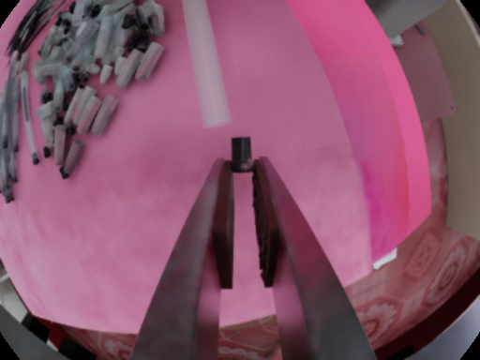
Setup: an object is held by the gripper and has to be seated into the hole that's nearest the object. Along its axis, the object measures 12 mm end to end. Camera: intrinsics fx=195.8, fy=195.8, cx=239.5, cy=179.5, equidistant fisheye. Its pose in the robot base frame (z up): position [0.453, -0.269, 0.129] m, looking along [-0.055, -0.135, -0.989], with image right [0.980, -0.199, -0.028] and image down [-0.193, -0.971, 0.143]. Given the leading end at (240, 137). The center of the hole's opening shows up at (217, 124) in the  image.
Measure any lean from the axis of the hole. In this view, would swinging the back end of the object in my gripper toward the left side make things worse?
Yes
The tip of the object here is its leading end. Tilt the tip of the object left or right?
Left
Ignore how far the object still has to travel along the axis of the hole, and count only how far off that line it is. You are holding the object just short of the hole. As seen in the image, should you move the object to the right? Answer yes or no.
No
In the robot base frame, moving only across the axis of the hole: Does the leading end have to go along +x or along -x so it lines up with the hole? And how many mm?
-x, 7 mm
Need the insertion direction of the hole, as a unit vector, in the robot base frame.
[0.00, 1.00, 0.03]
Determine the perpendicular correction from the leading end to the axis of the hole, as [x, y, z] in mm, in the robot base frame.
[-6.7, -0.1, 3.1]
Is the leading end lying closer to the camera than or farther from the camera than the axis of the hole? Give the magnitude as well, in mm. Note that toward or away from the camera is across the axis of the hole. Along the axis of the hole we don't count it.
Unclear from this view: somewhere between 1 mm closer and 9 mm farther. I'd look again from closer, or from another side.
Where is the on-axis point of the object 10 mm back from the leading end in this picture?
(242, 166)
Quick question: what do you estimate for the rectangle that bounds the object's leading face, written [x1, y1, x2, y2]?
[230, 137, 250, 138]
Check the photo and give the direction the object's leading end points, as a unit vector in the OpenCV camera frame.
[-0.05, -0.99, -0.15]
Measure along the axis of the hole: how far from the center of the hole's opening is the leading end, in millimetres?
6 mm
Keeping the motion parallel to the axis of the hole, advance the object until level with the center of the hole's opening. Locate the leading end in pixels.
(237, 121)
